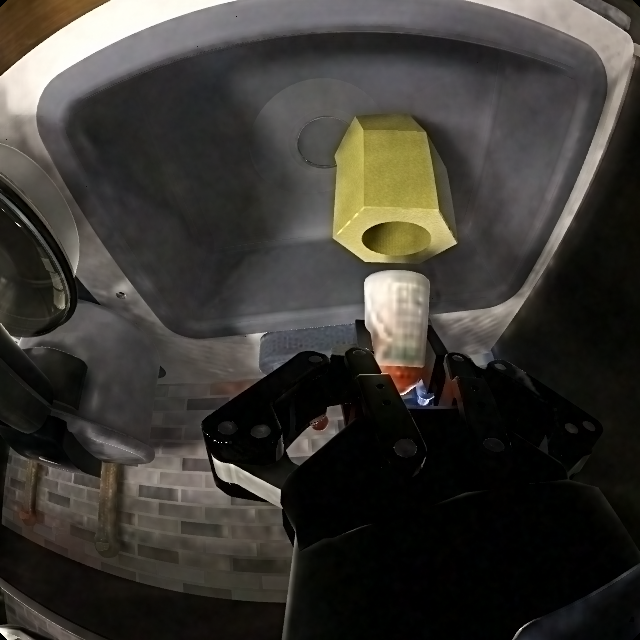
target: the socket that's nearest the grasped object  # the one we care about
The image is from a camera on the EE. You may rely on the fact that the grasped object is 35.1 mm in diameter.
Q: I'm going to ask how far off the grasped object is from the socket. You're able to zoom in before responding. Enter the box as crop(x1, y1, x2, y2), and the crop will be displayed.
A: crop(290, 140, 530, 380)
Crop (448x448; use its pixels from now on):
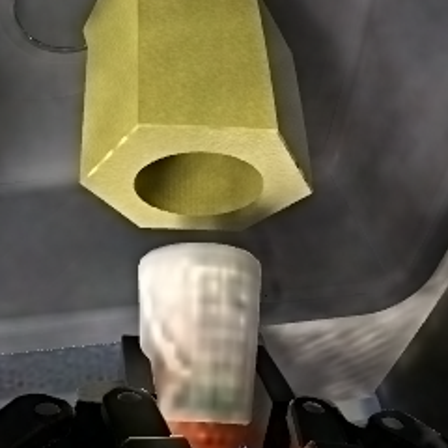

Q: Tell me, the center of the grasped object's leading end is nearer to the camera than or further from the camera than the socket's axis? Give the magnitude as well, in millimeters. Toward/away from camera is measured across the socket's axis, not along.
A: Further, 11.0 mm

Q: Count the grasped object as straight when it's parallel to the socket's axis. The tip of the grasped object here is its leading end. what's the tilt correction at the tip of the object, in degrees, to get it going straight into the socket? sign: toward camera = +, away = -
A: -4°

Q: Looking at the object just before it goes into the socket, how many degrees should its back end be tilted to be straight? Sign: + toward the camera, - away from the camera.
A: +4°

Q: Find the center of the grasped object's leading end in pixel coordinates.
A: (199, 260)

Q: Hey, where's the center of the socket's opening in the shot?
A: (198, 186)

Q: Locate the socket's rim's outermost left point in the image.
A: (133, 188)

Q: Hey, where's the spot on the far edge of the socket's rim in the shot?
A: (199, 215)

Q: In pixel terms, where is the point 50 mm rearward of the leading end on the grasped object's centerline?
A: (194, 437)

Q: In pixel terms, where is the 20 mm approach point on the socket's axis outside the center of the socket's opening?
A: (200, 252)

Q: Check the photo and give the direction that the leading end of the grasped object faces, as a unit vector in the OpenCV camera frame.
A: [0.07, -0.98, 0.17]

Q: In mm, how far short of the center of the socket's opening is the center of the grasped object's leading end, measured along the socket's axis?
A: 17.9 mm

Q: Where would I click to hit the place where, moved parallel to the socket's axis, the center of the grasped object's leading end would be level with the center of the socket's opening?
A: (198, 204)

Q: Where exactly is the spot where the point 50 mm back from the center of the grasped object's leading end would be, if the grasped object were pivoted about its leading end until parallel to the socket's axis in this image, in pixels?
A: (197, 437)
